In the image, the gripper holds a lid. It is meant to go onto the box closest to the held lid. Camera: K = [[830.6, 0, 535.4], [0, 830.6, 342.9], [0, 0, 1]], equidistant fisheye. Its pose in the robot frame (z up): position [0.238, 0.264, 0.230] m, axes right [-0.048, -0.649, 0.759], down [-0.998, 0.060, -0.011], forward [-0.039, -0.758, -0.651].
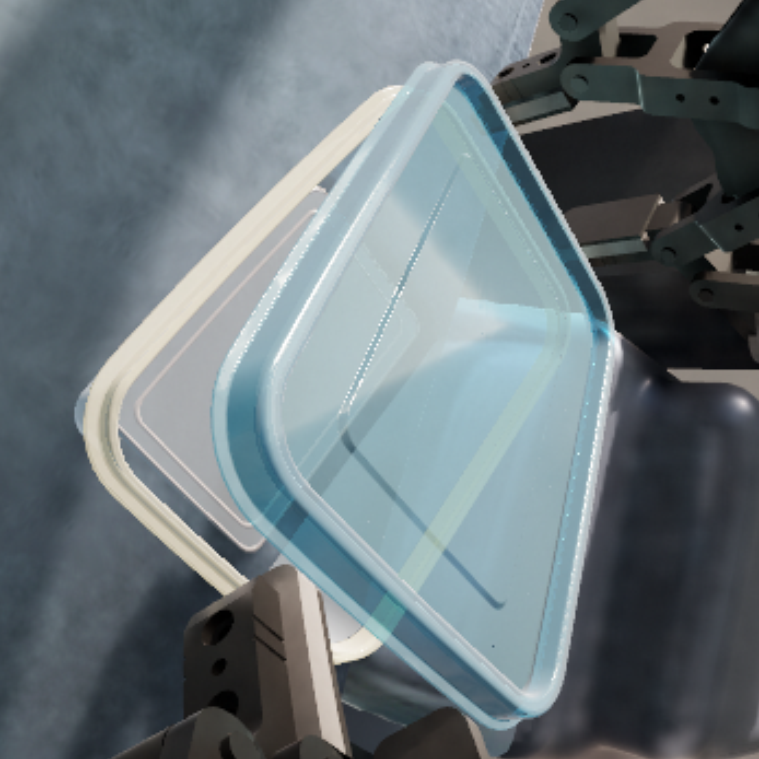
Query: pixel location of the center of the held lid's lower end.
[469, 364]
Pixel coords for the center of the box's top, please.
[388, 366]
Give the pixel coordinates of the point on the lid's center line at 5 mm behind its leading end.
[486, 359]
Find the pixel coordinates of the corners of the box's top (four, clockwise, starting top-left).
[429, 65], [586, 325], [359, 687], [73, 432]
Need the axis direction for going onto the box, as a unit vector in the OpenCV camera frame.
[-0.76, 0.01, 0.65]
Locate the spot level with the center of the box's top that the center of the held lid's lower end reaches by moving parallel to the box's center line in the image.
[386, 363]
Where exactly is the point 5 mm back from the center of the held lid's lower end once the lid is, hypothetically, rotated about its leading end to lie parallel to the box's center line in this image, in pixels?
[484, 364]
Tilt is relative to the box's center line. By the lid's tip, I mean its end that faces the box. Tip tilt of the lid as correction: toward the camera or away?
As correction, the tip should be tilted 15° away from the camera.
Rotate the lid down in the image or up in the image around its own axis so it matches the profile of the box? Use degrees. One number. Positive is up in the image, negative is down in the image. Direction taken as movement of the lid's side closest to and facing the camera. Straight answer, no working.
1
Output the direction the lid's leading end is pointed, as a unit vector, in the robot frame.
[-0.21, 0.27, -0.94]
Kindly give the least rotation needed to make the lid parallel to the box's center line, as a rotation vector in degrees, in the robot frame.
[-16, -12, 0]
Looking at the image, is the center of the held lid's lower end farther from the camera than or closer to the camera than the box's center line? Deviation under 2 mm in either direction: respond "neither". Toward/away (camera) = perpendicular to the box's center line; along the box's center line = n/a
neither
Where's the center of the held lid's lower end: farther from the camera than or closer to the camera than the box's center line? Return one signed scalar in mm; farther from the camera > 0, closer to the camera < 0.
-0.7
